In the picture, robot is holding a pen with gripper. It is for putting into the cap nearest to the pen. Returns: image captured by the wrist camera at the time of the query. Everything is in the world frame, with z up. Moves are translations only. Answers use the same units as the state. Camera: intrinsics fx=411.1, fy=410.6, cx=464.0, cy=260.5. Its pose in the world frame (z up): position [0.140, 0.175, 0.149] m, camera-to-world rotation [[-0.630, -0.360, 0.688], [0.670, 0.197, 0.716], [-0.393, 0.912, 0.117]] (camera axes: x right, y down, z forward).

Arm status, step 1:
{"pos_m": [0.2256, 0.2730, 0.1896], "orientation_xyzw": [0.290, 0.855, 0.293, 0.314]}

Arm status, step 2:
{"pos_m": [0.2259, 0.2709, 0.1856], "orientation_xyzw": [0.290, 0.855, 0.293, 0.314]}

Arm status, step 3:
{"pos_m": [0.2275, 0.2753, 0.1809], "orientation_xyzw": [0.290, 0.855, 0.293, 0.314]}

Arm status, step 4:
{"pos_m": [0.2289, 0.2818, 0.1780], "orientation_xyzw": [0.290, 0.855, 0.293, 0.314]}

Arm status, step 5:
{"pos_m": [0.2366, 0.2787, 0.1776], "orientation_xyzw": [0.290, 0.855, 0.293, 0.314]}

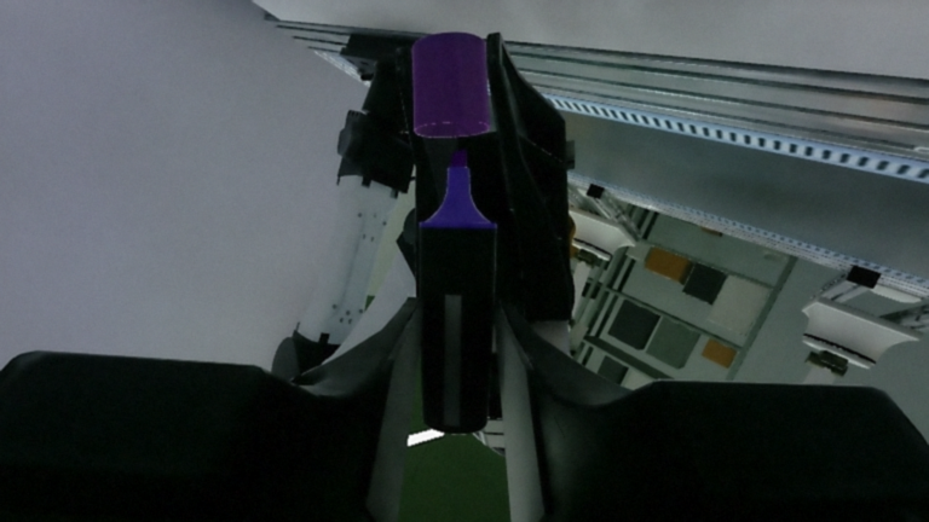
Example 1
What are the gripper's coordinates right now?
[0.2366, 0.2787, 0.1776]
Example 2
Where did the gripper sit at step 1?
[0.2256, 0.2730, 0.1896]
